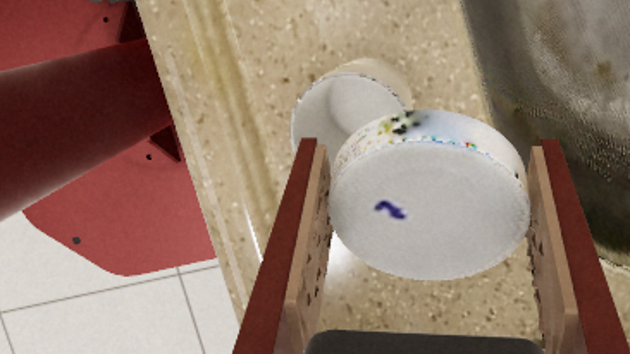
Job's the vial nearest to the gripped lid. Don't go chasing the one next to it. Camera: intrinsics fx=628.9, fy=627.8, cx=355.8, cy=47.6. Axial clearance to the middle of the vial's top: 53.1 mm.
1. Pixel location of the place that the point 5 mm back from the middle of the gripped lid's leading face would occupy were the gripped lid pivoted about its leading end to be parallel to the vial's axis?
x=427, y=191
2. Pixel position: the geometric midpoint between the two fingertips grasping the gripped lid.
x=427, y=180
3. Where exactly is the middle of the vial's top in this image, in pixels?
x=350, y=133
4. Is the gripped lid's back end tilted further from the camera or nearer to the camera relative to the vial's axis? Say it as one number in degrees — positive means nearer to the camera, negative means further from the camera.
-24
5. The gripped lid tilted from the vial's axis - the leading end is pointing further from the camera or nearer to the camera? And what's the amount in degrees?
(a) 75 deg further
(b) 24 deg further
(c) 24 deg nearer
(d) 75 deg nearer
c
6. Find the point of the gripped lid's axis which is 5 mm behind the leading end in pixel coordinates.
x=427, y=200
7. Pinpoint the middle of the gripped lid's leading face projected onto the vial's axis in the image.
x=317, y=193
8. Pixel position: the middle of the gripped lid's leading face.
x=427, y=183
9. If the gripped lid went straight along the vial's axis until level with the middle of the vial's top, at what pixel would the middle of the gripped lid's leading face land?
x=430, y=125
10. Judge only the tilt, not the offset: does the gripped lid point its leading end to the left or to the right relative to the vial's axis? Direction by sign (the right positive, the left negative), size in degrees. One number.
-8
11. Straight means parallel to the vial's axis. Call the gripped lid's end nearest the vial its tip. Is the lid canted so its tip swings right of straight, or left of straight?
Left
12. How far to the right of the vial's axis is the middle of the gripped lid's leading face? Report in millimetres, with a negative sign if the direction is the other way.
23.0
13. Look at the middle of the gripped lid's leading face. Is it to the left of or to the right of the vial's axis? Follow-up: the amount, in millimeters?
23.0 mm right
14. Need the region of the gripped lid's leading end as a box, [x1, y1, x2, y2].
[332, 108, 525, 247]
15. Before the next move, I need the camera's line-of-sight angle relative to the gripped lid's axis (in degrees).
45
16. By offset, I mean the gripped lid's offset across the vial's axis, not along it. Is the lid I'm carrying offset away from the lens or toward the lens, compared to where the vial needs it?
It's offset toward the lens.
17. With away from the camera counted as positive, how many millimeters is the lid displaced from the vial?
-10.3 mm
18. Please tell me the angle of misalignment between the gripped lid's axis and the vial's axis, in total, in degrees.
26
